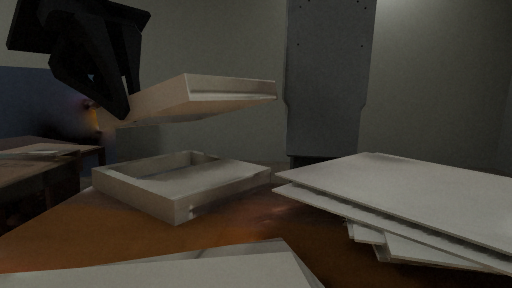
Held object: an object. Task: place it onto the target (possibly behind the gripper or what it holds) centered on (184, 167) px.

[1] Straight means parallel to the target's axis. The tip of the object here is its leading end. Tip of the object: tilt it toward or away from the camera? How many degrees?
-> Away, 12°

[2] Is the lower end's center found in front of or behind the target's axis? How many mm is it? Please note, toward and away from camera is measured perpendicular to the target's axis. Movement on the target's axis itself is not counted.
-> Unclear from this view: probably between 3.0 mm in front and 13.0 mm behind. I'd look again from closer, or from another side.

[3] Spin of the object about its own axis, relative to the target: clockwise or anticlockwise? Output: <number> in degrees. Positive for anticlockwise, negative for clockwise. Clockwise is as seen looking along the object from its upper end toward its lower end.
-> 3

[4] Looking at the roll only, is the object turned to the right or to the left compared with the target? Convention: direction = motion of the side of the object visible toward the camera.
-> right

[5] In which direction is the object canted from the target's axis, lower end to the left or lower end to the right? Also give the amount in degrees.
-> 10° right

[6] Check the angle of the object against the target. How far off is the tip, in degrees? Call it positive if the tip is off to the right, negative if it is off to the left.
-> +10°
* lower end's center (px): (193, 113)
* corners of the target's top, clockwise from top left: (90, 168), (190, 149), (271, 167), (174, 201)
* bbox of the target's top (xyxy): [90, 149, 271, 201]
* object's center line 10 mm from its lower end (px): (191, 103)
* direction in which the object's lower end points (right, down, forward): [0.19, 0.98, 0.03]
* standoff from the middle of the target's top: 51.5 mm
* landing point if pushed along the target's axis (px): (193, 166)
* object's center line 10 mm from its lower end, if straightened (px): (193, 103)
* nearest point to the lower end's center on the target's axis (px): (184, 114)
